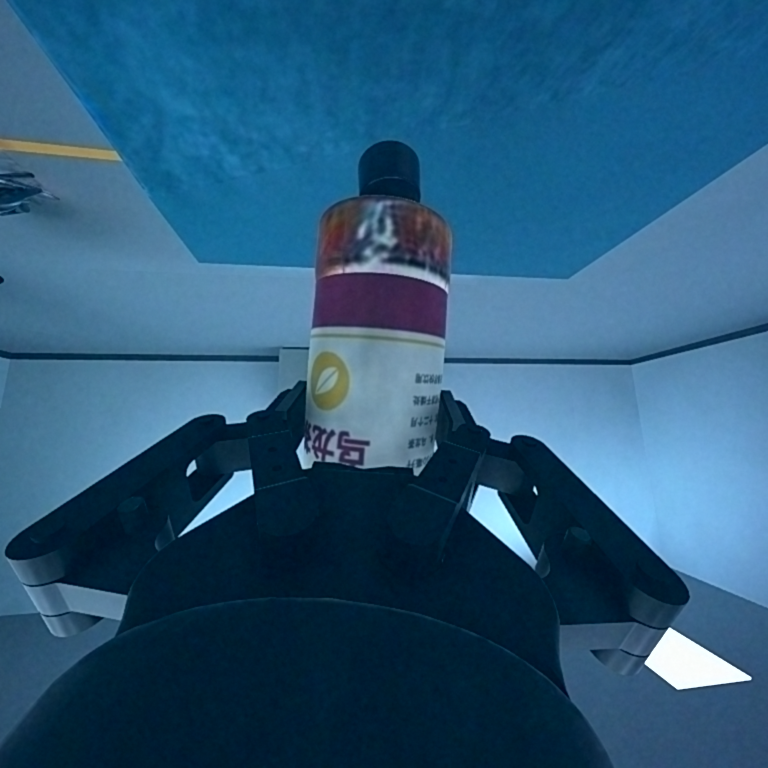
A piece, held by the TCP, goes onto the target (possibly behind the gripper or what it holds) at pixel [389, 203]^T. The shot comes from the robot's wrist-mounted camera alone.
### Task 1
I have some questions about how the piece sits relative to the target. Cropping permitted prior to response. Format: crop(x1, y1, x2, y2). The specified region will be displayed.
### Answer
crop(220, 90, 590, 460)
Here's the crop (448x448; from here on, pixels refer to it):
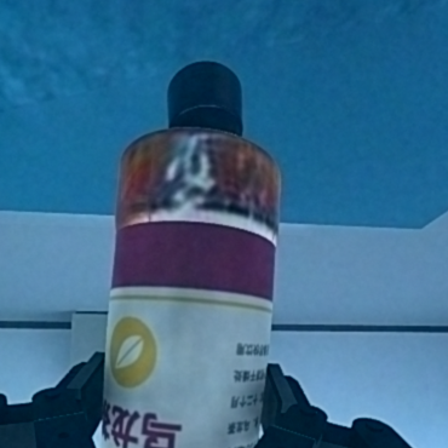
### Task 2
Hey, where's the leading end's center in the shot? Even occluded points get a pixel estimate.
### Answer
(200, 166)
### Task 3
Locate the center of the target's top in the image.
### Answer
(205, 136)
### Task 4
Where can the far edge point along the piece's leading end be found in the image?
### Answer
(203, 195)
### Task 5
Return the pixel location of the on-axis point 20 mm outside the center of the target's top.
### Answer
(206, 181)
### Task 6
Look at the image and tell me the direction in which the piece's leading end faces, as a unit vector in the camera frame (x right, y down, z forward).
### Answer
[0.08, -0.99, -0.06]
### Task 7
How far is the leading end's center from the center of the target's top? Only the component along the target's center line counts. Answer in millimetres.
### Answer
14.0 mm
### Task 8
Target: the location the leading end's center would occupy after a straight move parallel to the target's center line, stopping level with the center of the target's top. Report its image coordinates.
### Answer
(200, 135)
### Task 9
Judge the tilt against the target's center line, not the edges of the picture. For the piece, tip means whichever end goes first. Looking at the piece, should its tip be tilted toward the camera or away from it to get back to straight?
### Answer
away
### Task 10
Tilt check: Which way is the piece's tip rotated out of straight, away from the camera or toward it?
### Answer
The tip is rotated 13° toward the camera.
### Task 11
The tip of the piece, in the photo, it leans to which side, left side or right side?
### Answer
right
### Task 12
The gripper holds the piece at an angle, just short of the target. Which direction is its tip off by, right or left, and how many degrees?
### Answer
Right, 6 degrees
